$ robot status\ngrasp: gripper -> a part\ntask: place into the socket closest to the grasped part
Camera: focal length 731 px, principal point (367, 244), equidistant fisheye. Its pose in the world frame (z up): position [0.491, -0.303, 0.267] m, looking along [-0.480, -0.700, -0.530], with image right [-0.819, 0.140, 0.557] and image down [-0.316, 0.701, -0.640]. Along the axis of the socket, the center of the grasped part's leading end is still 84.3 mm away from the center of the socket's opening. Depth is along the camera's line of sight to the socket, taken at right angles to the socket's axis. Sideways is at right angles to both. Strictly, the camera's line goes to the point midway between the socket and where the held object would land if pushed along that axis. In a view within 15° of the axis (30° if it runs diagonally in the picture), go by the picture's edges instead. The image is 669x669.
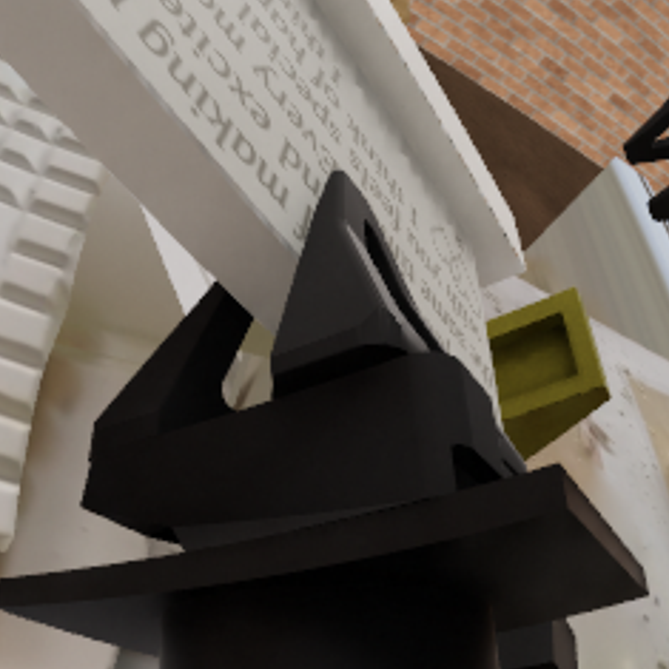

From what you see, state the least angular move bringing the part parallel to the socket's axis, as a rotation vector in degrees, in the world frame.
[-2, 1, 3]
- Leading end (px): (472, 262)
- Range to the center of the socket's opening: 39.6 cm
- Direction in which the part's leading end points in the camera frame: [0.48, 0.62, 0.62]
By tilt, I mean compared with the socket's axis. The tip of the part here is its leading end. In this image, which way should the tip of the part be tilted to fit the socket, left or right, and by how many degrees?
Right, 2.3 degrees
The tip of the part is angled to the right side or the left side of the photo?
It is angled to the left side.
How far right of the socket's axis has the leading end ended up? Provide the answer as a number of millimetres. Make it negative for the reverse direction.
7.5
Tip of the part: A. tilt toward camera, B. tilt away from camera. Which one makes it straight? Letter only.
B
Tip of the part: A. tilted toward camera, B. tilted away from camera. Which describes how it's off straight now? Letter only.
A
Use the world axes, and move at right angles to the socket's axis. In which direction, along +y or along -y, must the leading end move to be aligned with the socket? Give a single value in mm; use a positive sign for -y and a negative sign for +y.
-4.1
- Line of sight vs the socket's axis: 33.8°
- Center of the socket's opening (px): (524, 358)
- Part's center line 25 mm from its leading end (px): (450, 227)
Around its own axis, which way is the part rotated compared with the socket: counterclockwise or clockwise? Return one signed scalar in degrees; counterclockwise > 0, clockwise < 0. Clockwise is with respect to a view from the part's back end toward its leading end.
-0.2
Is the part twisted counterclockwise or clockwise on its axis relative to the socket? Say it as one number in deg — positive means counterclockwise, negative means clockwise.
-0.2
